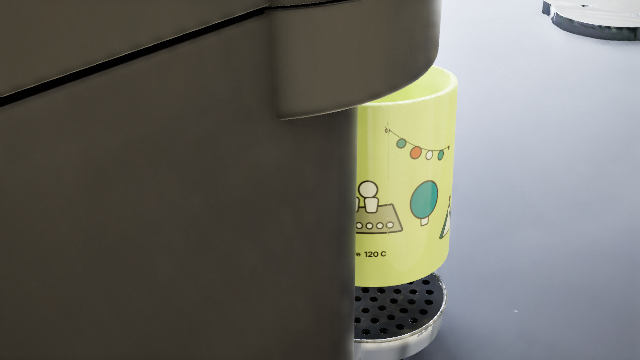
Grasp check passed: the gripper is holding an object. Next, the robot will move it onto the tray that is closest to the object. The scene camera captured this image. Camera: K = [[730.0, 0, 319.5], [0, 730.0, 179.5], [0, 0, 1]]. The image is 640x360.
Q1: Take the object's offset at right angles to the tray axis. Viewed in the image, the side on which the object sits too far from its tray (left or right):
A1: Right
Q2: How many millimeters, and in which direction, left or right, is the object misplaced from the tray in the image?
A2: 4.5 mm, right
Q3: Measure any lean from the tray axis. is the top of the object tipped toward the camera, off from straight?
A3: no
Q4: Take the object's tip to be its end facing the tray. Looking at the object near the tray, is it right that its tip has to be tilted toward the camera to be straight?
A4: No
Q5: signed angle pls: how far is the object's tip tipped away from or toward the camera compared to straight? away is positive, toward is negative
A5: -5.2°
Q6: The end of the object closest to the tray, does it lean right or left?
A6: It leans right.
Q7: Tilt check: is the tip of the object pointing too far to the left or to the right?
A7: right
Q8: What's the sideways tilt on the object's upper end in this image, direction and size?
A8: Left, 1.8°
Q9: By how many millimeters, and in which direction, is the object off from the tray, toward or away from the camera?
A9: 9.4 mm away from the camera
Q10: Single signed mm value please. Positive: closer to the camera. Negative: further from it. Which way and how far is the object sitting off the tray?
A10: -9.4
